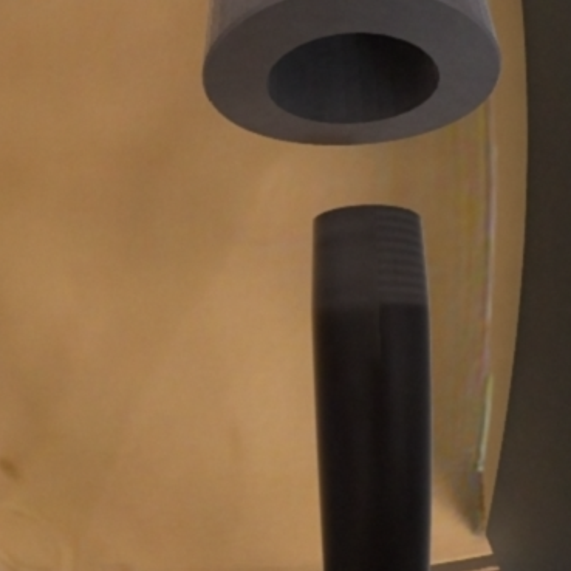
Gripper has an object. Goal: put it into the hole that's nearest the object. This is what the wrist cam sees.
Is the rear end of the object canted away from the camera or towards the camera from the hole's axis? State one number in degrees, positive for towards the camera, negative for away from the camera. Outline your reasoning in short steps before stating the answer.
Leading end at (366, 221)
50 mm back along its center line: (375, 497)
If it were straight, that would be at (382, 498)
The difference has a component of 1.1 px away from the camera
At about 1.61 px/mm, that's 1.1 / 1.61 = 0.7 mm
Its rear end leans asin(0.7 / 50) = 1° that way, so its leading end points towards the camera
=> -1
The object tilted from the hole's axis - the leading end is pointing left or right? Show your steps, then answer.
Leading end at (366, 221)
50 mm back along its center line: (375, 497)
If it were straight, that would be at (382, 498)
The difference has a component of 7.2 px left
At about 5.45 px/mm, that's 7.2 / 5.45 = 1.3 mm
Its rear end leans asin(1.3 / 50) = 1° that way, so its leading end points right
=> Right
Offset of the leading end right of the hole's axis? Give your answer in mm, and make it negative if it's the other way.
0.4
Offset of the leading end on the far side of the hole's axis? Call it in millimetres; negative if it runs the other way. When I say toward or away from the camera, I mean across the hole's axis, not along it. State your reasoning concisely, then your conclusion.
Leading end at (366, 221), hole at (353, 84)
Gap along the axis ≈ 16.6 mm
Pushed straight in, it lands at (360, 141)
Its miss has a component of 56.8 px away from the camera
Scale that way ≈ 2.88 px/mm
Offset = 56.8 / 2.88 = 19.7 mm
=> 19.7
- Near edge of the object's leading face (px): (365, 204)
